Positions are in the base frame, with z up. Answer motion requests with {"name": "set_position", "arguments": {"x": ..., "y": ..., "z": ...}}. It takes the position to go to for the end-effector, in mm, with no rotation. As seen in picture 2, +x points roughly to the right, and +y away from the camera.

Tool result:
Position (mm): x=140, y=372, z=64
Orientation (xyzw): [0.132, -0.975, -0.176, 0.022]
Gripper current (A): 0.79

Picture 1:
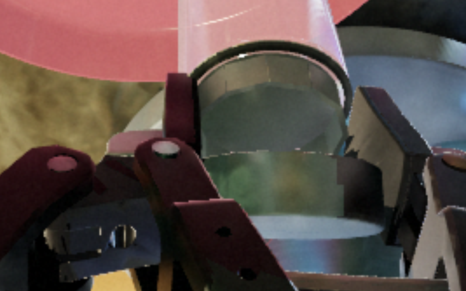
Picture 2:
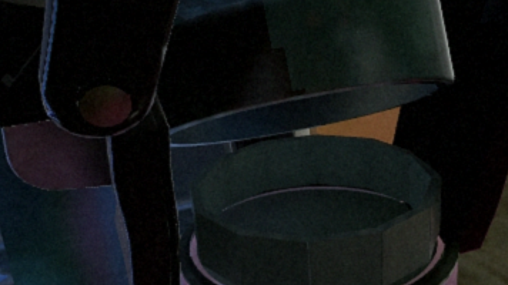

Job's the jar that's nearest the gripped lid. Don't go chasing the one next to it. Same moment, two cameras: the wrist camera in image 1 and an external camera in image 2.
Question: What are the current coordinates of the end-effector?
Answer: x=140, y=372, z=64
